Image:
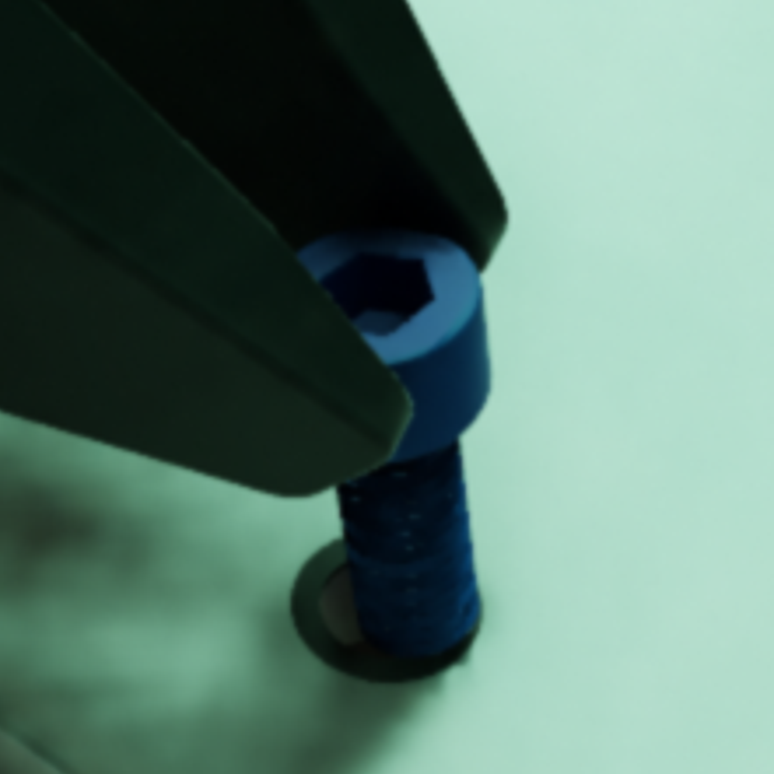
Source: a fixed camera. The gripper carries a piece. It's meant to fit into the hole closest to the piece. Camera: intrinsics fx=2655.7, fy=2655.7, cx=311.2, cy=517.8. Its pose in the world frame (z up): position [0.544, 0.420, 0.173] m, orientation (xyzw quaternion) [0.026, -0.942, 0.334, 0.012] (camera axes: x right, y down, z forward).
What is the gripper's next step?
Tilt the piece's top 10 deg right and 4 deg closer to the camera, pivoting on its bottom. Shift the piece 2.2 mm left and 1.2 mm farther from the camera. Then slide it straight in.

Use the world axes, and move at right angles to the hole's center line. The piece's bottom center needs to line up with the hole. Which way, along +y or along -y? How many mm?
1.3 mm -y

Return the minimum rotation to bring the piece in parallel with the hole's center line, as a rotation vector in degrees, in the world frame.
[-4, -10, 0]

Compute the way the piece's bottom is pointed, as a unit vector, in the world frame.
[-0.17, 0.07, -0.98]

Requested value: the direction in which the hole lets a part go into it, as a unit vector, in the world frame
[0.00, 0.00, -1.00]

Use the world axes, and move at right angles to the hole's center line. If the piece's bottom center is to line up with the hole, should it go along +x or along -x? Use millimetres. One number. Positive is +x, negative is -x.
2.1

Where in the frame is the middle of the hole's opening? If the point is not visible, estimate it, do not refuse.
(386, 604)

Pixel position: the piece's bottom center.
(418, 613)

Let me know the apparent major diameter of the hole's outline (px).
134

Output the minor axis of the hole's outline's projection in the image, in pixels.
105

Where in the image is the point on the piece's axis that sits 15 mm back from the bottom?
(395, 453)

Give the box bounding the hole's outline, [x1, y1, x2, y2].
[320, 552, 453, 658]

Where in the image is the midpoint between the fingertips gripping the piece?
(406, 356)

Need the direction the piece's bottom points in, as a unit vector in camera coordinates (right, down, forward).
[0.12, 0.69, 0.72]

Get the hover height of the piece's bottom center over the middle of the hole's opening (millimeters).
0.9

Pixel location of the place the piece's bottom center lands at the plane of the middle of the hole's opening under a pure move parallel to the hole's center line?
(417, 622)
